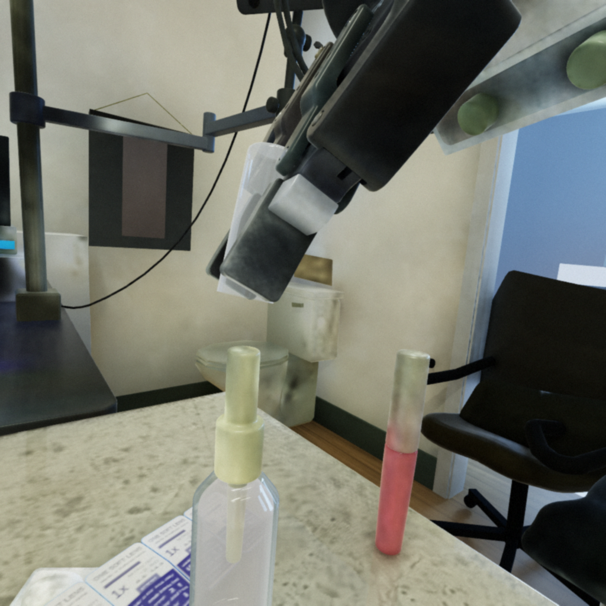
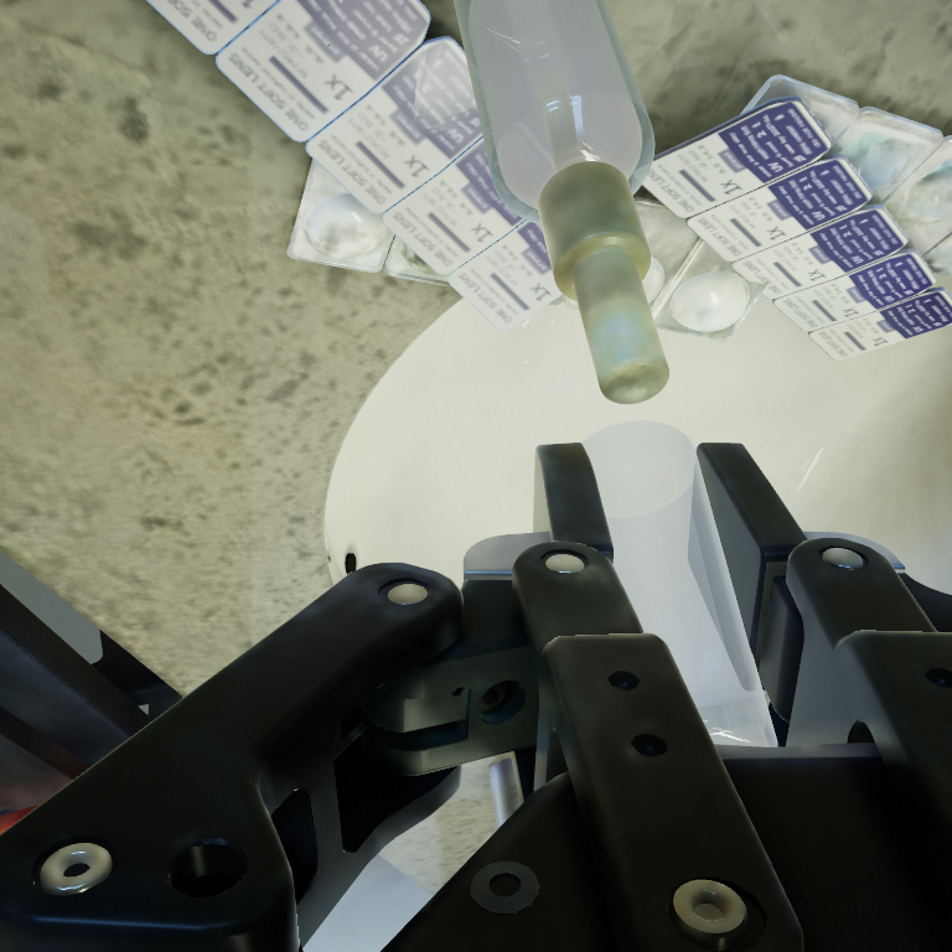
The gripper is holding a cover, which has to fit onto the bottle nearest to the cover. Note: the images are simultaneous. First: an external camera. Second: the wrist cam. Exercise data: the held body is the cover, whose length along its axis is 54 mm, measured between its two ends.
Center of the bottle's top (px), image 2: (636, 384)
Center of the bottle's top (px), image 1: (243, 349)
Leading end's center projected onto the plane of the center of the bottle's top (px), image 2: (608, 384)
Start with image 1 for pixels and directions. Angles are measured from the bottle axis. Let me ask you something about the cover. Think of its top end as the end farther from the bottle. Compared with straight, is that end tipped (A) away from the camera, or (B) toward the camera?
A
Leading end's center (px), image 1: (245, 297)
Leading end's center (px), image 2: (630, 471)
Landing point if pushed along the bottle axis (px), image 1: (242, 345)
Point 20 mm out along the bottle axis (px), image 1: (247, 295)
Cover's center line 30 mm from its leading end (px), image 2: (664, 617)
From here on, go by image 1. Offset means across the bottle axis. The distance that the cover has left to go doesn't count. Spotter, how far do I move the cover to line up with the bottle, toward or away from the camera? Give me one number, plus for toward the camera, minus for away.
+4.9 mm
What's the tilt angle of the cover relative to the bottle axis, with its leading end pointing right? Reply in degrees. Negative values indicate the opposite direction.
-9
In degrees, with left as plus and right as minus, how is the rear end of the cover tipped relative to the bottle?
-9°
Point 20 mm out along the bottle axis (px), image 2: (662, 479)
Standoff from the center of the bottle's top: 18.4 mm
